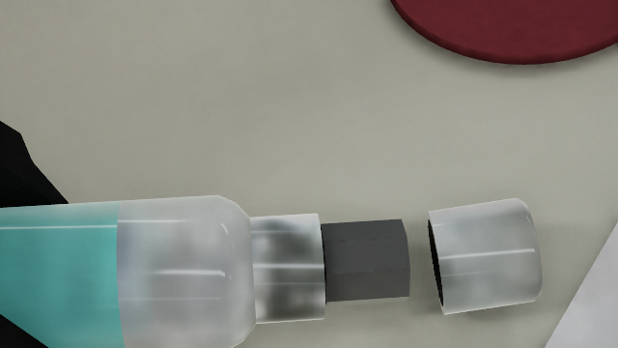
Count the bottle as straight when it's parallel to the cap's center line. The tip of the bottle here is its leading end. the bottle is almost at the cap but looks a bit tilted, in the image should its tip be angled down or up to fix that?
its tip should be angled up.

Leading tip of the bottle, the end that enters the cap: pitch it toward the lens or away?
Toward the lens

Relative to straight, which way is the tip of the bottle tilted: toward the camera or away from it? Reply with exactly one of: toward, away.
away

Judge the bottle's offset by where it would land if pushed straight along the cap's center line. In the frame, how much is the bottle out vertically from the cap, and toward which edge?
1.7 mm, toward the top edge

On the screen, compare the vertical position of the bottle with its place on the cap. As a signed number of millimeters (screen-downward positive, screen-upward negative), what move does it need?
+1.7 mm

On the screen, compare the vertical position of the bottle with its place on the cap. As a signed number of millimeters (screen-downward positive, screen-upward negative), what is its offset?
-1.7 mm
